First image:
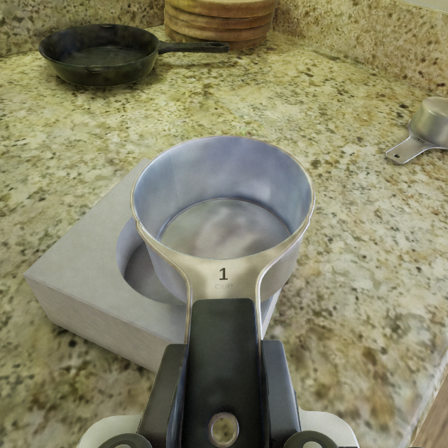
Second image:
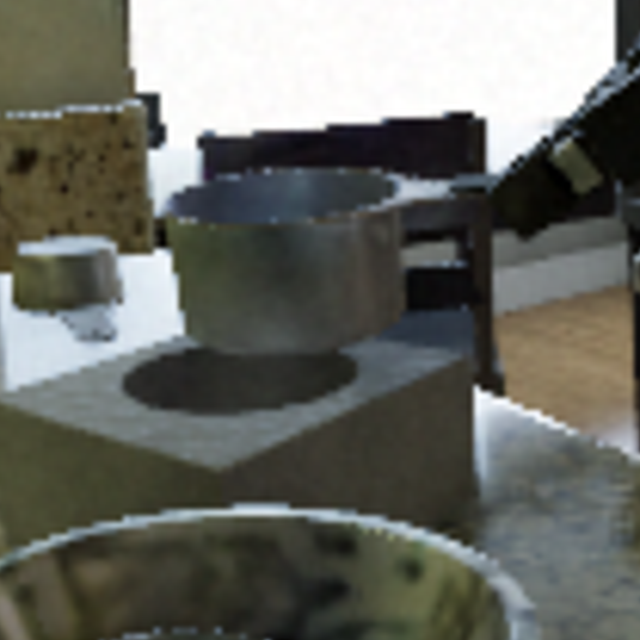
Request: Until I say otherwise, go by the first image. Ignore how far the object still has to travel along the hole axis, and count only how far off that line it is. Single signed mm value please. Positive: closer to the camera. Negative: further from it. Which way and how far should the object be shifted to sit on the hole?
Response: -14.9
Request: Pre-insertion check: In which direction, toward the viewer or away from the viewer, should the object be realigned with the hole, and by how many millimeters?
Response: Away from the viewer, 14.9 mm
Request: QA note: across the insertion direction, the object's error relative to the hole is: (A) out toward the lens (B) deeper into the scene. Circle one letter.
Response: A
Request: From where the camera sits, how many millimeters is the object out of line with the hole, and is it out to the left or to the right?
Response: 22.0 mm, to the right
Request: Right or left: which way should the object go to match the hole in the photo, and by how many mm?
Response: Left, 22.0 mm
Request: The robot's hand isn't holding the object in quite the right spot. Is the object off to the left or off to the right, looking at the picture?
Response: It's off to the right.
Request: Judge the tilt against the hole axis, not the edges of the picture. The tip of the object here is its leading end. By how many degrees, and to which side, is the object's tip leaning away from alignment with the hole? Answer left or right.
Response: 3.2 degrees, right
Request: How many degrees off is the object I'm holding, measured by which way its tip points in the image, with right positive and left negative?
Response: 3.2°
